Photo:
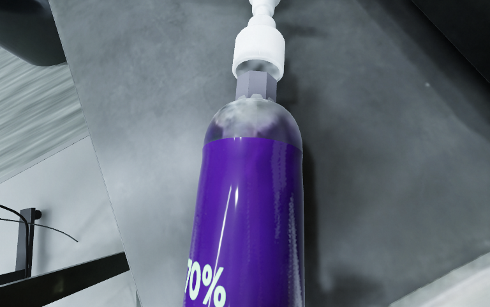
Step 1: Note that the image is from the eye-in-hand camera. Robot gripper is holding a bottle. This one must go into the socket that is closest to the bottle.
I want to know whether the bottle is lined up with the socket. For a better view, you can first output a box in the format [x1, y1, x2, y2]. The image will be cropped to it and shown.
[140, 60, 370, 290]
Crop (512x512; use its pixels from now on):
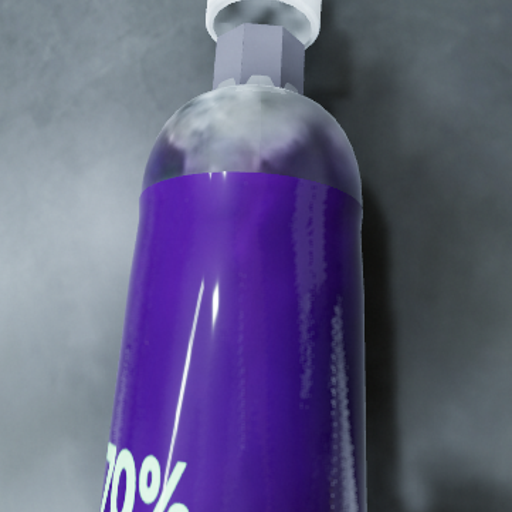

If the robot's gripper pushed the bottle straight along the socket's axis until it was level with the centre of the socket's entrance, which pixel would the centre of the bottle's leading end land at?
(260, 36)

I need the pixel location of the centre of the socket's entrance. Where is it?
(262, 29)

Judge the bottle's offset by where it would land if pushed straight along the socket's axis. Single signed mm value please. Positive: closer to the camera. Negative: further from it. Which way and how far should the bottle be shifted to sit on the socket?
2.8

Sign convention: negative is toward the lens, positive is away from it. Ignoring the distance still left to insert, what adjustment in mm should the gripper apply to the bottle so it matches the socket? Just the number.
-2.8

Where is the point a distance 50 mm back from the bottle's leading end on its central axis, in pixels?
(248, 257)

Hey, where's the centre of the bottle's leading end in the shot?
(259, 51)

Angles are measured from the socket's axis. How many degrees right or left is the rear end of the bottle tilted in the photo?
2° right.

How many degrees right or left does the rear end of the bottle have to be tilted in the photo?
2° left.

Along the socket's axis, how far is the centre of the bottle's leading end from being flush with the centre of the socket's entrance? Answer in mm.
4.1 mm

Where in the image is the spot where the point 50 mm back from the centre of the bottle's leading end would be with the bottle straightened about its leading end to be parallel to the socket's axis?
(241, 259)

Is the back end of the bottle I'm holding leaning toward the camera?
Yes.

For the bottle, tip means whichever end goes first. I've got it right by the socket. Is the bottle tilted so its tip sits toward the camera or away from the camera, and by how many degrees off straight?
Tip away from the camera, 4°

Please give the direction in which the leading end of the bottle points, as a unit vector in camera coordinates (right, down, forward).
[0.06, -0.95, 0.30]
